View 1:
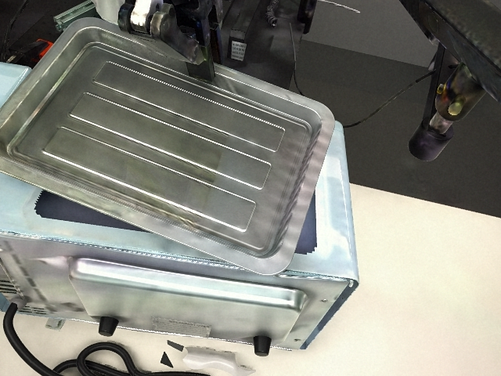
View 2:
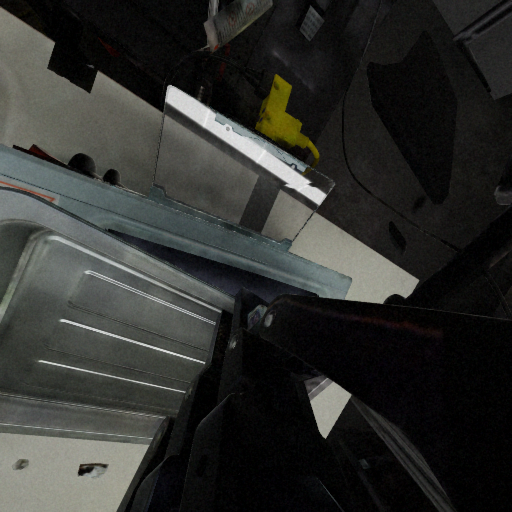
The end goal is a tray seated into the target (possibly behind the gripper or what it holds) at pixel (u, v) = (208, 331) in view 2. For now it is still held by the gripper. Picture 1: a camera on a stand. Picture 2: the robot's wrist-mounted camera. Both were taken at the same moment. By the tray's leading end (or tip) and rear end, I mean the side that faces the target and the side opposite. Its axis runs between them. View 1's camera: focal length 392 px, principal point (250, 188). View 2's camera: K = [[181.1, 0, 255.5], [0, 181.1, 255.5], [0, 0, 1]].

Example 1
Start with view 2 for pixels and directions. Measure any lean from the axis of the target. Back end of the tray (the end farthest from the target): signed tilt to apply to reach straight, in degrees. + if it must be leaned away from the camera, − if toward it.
-13°
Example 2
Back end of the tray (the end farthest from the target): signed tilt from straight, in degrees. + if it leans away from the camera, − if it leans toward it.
13°
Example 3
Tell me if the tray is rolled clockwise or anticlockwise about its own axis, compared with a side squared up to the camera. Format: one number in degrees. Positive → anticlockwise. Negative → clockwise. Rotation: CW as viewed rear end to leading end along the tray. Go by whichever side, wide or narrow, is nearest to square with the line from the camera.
-24
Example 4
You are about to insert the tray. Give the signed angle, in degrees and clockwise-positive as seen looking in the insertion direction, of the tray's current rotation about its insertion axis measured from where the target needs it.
+14°
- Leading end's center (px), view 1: (170, 139)
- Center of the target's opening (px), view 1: (192, 170)
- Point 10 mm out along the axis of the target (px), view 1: (192, 162)
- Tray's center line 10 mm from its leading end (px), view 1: (169, 132)
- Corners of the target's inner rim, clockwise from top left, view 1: (91, 98), (313, 134), (317, 258), (29, 217)
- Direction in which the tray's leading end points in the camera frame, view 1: [-0.13, 0.42, 0.90]
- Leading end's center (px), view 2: (184, 366)
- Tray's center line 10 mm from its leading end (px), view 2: (181, 381)
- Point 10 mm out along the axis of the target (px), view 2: (208, 338)
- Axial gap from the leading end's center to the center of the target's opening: 39 mm
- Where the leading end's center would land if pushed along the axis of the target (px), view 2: (188, 333)
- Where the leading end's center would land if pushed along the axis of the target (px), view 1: (171, 171)
